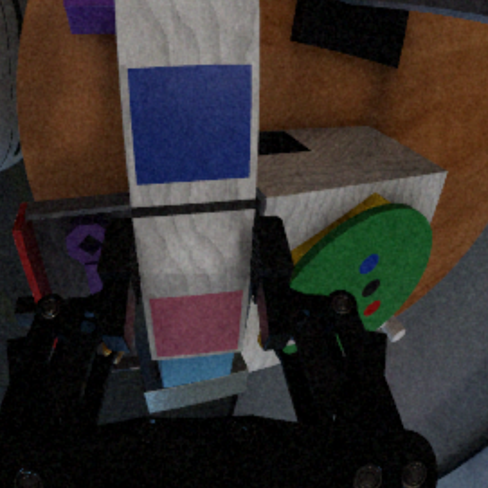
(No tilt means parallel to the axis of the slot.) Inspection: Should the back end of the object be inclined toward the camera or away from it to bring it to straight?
The back end should be inclined 4° toward the camera.
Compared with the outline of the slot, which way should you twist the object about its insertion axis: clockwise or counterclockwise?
Twist it counterclockwise.
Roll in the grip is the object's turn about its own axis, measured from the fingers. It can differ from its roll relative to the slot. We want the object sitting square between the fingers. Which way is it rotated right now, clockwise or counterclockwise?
Right now it's rotated counterclockwise, by 6°.
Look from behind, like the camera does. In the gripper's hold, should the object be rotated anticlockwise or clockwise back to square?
It should be rotated clockwise by 6 degrees.
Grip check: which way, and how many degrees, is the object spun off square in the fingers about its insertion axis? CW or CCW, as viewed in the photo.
CCW 6°
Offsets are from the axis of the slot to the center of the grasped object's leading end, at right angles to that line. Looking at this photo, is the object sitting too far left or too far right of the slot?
It's sitting too far right.
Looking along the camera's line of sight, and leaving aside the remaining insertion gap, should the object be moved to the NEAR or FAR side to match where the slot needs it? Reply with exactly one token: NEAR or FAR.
FAR
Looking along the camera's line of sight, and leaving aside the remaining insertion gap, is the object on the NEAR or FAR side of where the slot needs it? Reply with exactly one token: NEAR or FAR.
NEAR
